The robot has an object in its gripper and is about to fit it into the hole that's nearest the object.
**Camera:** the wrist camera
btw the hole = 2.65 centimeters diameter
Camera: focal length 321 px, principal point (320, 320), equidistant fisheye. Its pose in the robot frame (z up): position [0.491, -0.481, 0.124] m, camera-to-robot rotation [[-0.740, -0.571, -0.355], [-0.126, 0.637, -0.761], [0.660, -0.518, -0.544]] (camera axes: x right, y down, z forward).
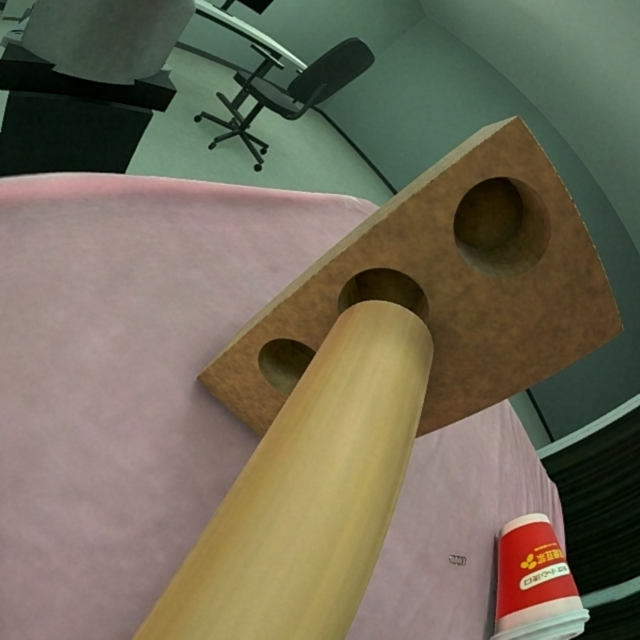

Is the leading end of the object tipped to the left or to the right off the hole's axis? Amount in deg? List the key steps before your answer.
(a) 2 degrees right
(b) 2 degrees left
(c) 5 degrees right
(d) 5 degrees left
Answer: Leading end at (383, 342)
50 mm back along its center line: (297, 536)
If it were straight, that would be at (328, 537)
The difference has a component of 30.3 px to the left
At about 6.8 px/mm, that's 30.3 / 6.8 = 4.5 mm
Its back end leans asin(4.5 / 50) = 5° that way, so its leading end points to the right
Final answer: c

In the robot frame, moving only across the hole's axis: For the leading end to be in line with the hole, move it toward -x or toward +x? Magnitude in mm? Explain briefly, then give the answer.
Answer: Move to the right ≈ -2.2 mm, along [-0.77, 0.18, 0.61]
Move further from the camera ≈ -0.6 mm, along [-0.59, 0.14, -0.79]
x: -2.2 × -0.77 + -0.6 × -0.59 = 2.0 mm
Final answer: 2.0 mm +x

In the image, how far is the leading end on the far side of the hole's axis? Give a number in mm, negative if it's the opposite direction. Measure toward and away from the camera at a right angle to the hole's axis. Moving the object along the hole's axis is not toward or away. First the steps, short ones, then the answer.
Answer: Leading end at (383, 342), hole at (382, 311)
Gap along the axis ≈ 14.0 mm
Pushed straight in, it lands at (389, 315)
Its miss has a component of 1.9 px further from the camera
Scale that way ≈ 3.07 px/mm
Offset = 1.9 / 3.07 = 0.6 mm
Final answer: +0.6

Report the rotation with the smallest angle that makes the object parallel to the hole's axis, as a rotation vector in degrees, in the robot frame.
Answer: [8, -2, 0]

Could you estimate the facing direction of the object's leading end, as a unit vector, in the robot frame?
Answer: [-0.23, -0.96, 0.14]

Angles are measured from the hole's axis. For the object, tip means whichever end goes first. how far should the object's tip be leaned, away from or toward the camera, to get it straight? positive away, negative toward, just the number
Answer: +6°

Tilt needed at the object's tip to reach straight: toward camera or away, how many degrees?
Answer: Away, 6°

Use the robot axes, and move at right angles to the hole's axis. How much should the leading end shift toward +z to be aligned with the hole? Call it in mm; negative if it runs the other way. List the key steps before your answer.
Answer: Move to the right ≈ -2.2 mm, along [-0.77, 0.18, 0.61]
Move further from the camera ≈ -0.6 mm, along [-0.59, 0.14, -0.79]
z: -2.2 × 0.61 + -0.6 × -0.79 = -0.9 mm
Final answer: -0.9
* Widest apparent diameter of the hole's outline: 92 px
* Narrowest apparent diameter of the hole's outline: 81 px
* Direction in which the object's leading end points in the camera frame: [0.38, -0.56, 0.74]
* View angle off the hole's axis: 29 degrees
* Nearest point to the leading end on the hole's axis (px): (375, 338)
